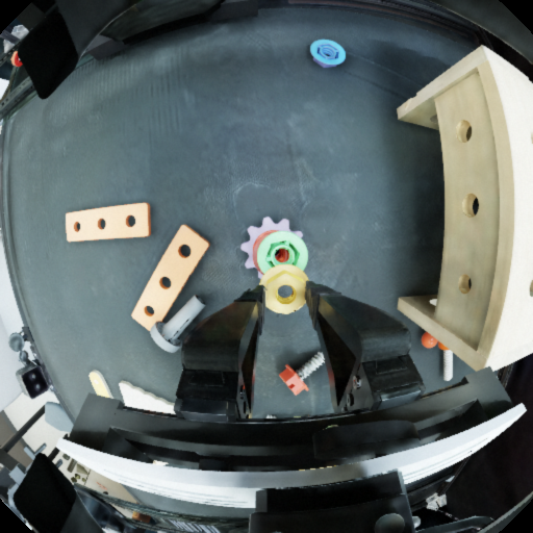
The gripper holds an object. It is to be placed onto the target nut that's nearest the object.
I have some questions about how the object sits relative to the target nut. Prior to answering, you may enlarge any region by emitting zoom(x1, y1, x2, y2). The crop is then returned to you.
zoom(200, 160, 380, 340)
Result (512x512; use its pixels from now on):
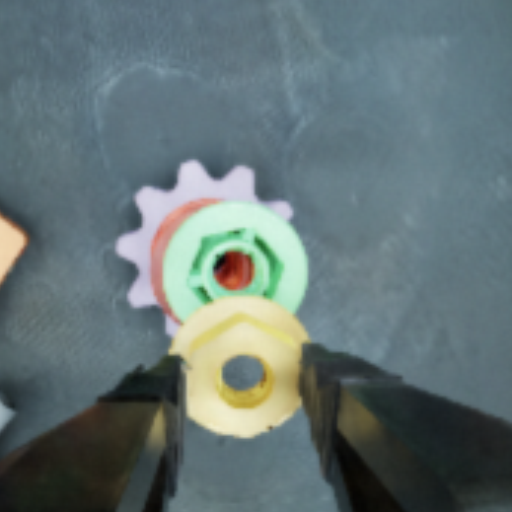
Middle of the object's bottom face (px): (241, 365)
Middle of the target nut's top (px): (235, 274)
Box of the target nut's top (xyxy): [162, 201, 308, 345]
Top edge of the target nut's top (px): (236, 200)
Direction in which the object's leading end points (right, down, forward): [0.01, -0.19, 0.98]
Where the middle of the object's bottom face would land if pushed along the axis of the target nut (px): (239, 361)
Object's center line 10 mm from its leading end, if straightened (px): (244, 378)
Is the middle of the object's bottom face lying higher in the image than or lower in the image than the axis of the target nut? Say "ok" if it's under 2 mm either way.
Lower
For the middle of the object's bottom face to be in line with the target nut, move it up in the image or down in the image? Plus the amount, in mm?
Up, 21 mm
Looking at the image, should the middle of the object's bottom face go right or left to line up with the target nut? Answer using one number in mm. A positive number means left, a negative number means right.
1
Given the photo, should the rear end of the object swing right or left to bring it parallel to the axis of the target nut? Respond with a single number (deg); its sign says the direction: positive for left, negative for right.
-1
